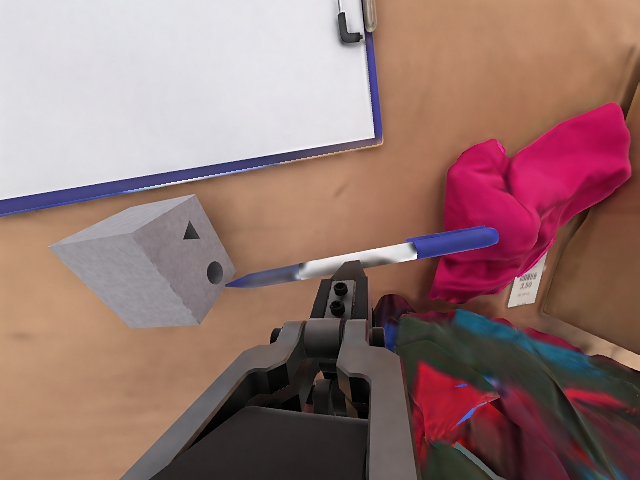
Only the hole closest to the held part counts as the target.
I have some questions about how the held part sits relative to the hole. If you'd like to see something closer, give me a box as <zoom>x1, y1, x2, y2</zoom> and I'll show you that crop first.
<zoom>180, 230, 280, 330</zoom>
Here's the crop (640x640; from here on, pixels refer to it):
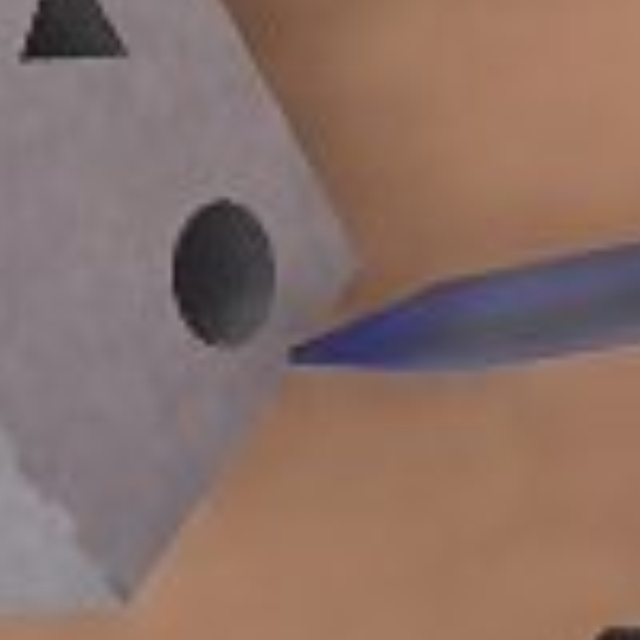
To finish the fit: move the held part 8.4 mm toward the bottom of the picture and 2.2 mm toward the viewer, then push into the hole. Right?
Not yet. That move goes the wrong way. Swing the held part's tail end 4.7° toward the bottom of the picture and 7.2° toward the viewer, pivoting on its leading end. Shift the held part 8.4 mm toward the top of the picture and 2.2 mm toward the viewer. Then guide it straight in.
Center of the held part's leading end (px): x=291, y=356
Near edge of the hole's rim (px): x=171, y=277
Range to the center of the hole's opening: 15.0 cm
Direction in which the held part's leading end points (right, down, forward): [-0.98, 0.19, 0.08]
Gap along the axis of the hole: 5.1 mm
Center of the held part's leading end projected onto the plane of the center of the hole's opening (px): x=244, y=361
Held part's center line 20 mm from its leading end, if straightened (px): x=479, y=339
